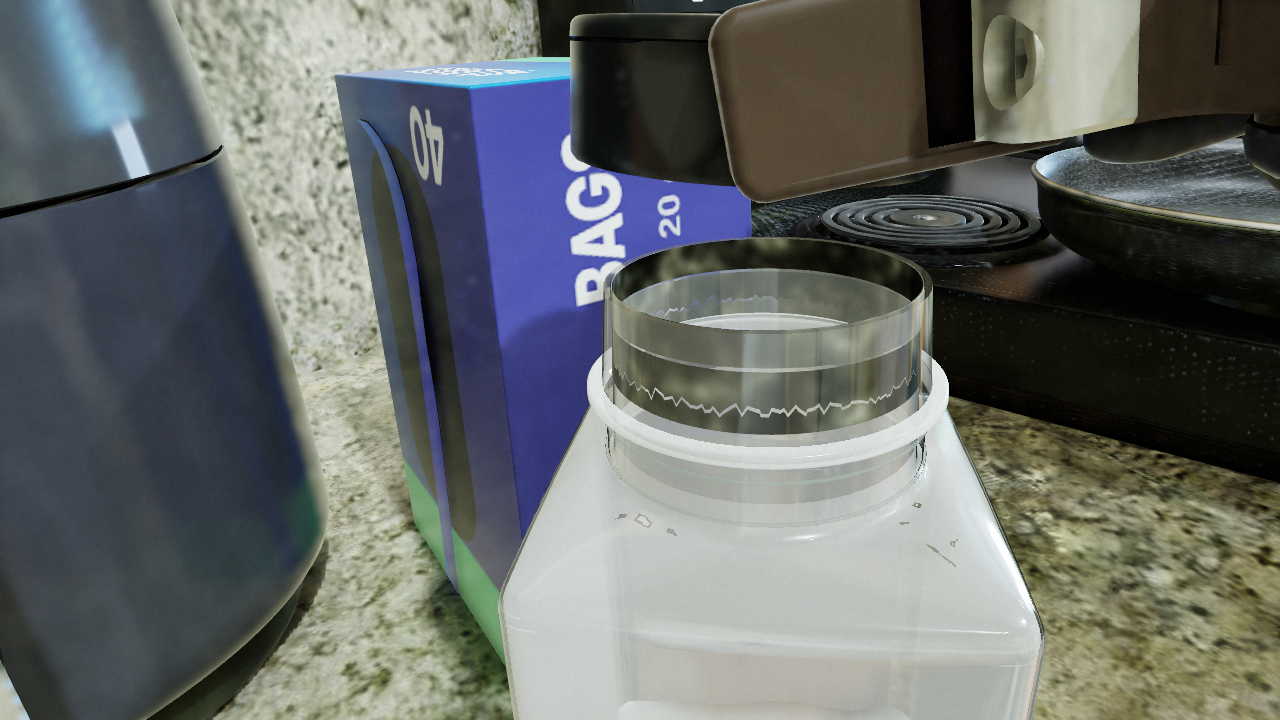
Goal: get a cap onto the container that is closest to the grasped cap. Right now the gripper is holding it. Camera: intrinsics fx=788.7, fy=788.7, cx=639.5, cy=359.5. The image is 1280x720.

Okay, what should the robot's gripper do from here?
Tilt the cap's top 4° left, pivoting on its leading end. Move the cap 2 mm right and 9 mm towards the camera. Then slide it straight on.
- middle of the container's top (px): (763, 276)
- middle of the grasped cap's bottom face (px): (748, 158)
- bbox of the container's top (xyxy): [603, 236, 933, 333]
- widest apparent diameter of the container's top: 330 px
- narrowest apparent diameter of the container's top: 97 px
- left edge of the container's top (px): (603, 277)
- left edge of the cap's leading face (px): (574, 149)
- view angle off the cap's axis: 83°
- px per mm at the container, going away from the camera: 1.9
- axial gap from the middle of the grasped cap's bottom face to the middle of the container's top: 16 mm
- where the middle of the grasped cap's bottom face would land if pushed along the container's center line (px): (748, 260)
